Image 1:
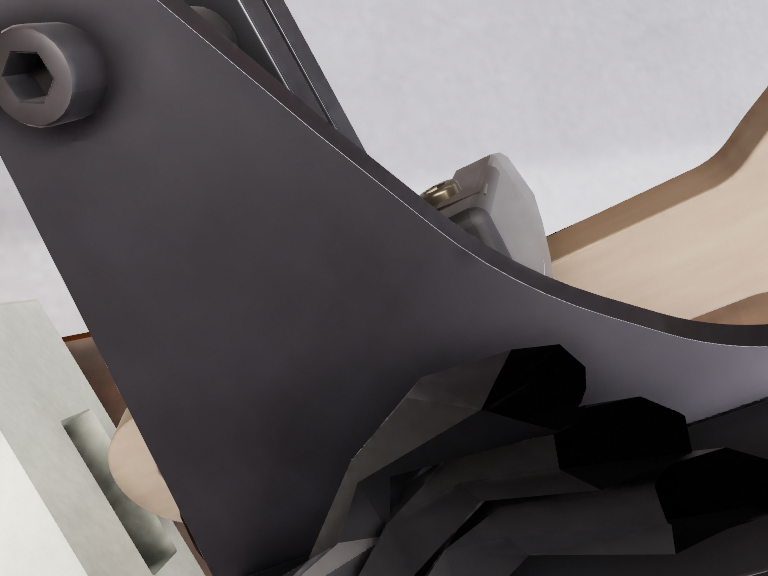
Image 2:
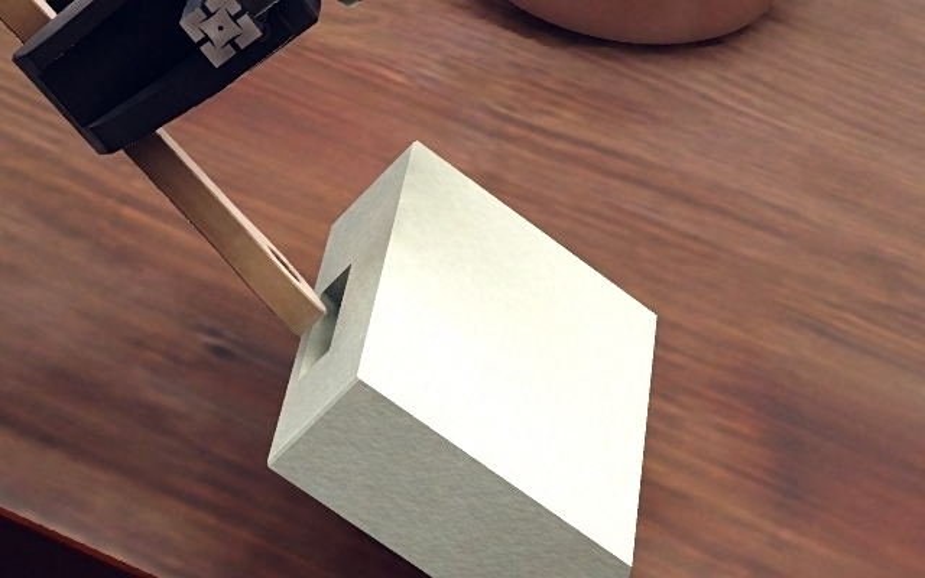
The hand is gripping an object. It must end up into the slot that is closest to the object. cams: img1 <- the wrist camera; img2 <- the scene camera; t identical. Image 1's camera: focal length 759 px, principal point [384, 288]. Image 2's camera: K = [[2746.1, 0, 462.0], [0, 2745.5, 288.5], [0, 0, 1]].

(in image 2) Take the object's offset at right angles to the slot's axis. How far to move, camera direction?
0.8 mm toward the camera.

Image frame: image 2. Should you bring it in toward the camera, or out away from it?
In toward the camera

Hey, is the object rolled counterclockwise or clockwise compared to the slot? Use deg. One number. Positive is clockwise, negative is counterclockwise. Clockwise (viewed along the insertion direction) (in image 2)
-27

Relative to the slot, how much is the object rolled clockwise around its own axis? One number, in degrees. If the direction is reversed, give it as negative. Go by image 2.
-27

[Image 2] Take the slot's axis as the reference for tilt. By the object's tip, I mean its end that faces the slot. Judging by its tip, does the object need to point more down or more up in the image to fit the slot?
up

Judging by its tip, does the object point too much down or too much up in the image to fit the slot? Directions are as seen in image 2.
down
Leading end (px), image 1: [132, 480]
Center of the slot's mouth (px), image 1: [121, 488]
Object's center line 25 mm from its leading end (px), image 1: [258, 427]
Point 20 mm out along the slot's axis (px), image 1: [222, 427]
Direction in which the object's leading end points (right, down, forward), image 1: [-0.88, 0.40, 0.27]
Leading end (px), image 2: [313, 322]
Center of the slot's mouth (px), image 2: [325, 320]
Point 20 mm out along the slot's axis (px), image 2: [241, 262]
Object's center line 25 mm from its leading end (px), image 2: [226, 229]
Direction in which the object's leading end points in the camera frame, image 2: [0.65, 0.71, 0.27]
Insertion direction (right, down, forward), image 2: [0.78, 0.56, 0.29]
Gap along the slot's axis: 1.4 mm
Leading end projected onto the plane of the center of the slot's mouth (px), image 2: [319, 326]
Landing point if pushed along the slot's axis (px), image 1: [125, 484]

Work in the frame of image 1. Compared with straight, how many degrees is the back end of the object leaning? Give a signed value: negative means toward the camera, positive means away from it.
-9°

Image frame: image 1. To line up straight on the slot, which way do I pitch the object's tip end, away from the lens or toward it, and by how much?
Toward the lens, 9°

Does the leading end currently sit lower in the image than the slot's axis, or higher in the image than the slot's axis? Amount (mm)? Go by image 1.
Higher, 0.3 mm
